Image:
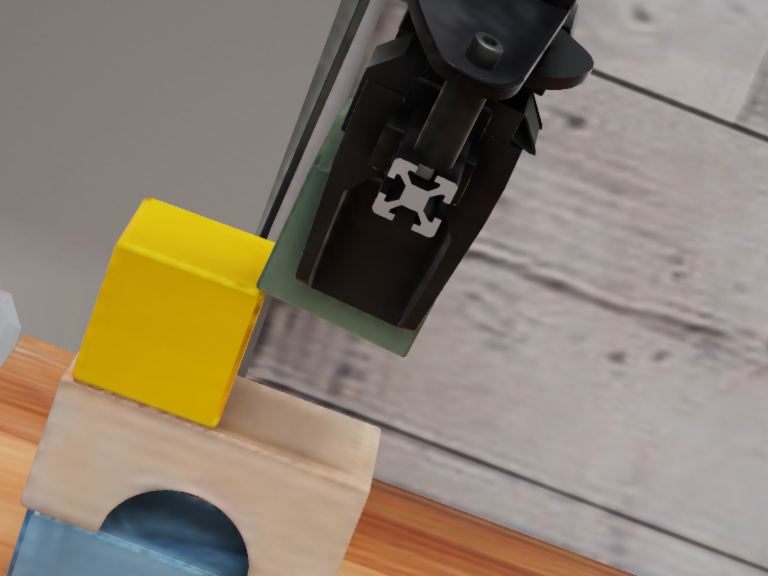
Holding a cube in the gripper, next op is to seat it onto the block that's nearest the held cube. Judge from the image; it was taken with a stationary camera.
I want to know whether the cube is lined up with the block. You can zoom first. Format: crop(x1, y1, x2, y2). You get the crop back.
crop(70, 116, 530, 576)
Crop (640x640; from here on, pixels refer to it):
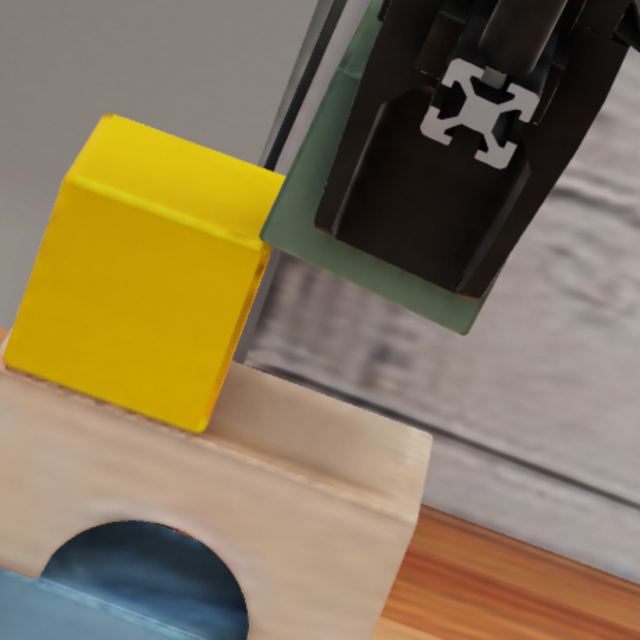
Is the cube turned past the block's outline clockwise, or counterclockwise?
clockwise
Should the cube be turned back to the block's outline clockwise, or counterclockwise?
counterclockwise
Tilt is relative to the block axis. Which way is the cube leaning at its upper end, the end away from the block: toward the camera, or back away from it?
Toward the camera
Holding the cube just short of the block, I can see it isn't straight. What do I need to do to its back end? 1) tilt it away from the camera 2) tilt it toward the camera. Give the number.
1
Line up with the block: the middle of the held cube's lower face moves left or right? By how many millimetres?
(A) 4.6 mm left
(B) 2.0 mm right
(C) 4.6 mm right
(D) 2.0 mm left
B
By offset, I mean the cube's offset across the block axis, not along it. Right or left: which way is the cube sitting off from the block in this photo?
left
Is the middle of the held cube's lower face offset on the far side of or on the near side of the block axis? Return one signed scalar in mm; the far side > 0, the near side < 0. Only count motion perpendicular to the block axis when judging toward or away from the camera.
-2.5
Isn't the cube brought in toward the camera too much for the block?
Yes
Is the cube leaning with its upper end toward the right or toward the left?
Its upper end is leaning toward the right.
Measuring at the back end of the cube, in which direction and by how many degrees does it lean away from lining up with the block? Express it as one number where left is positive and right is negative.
-4.3°
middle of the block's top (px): (322,435)
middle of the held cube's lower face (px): (384,236)
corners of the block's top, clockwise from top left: (230,356), (436,433), (420,520), (197,437)
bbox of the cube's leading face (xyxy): [256, 139, 503, 339]
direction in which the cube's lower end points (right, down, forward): [-0.39, 0.76, 0.53]
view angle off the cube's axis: 57.8°
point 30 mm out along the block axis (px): (396,245)
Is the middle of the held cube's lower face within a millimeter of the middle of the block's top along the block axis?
no
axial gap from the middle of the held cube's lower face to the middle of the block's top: 31.4 mm
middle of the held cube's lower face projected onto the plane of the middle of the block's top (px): (305,437)
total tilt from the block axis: 13.6°
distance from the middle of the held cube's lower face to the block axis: 3.2 mm
